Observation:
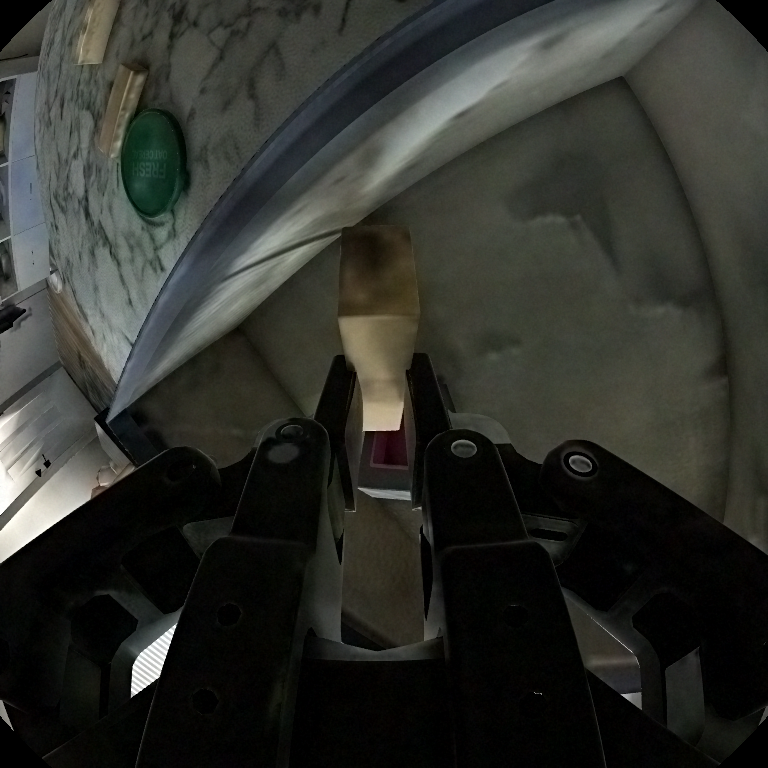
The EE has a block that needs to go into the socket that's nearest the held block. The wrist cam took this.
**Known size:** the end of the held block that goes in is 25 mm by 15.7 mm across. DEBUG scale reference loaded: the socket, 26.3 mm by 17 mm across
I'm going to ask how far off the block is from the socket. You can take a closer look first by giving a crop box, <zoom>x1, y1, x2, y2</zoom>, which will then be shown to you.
<zoom>140, 240, 460, 560</zoom>
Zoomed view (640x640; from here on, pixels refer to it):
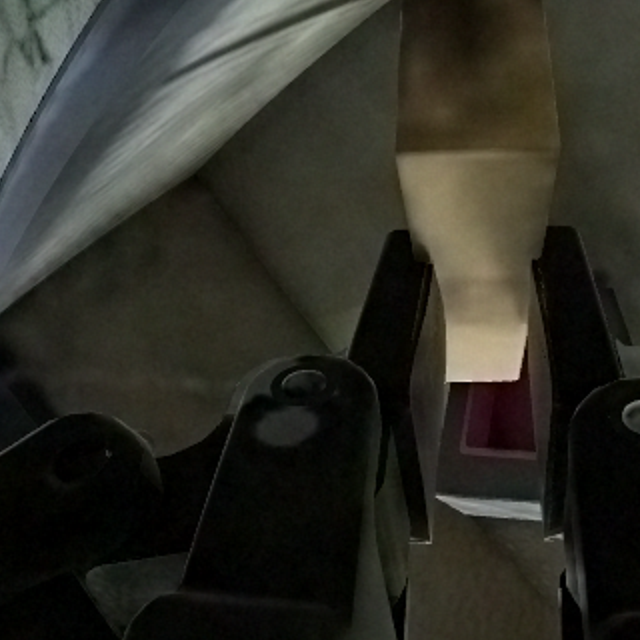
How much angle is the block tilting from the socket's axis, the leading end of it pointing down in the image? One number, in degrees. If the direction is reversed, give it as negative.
-6
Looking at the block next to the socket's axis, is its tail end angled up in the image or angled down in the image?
down
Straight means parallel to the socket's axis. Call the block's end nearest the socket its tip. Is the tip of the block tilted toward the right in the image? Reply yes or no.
no
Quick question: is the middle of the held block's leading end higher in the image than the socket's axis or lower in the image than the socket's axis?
higher
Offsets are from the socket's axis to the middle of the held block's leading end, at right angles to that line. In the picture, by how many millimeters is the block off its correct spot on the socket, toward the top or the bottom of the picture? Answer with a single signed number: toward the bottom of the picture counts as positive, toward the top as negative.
-6.1 mm
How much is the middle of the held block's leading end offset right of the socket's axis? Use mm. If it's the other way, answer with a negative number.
0.0
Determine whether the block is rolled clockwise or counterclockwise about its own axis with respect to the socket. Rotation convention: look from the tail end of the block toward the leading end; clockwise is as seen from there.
counterclockwise
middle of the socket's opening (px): (509,392)
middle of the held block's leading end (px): (476,321)
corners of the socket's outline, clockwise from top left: (481,338), (553,338), (540,451), (464,447)
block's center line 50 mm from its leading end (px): (465,184)
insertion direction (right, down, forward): [0.29, 0.47, 0.83]
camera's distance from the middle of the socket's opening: 15.4 cm
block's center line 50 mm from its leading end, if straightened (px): (365,163)
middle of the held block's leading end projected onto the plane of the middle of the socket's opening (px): (509,367)
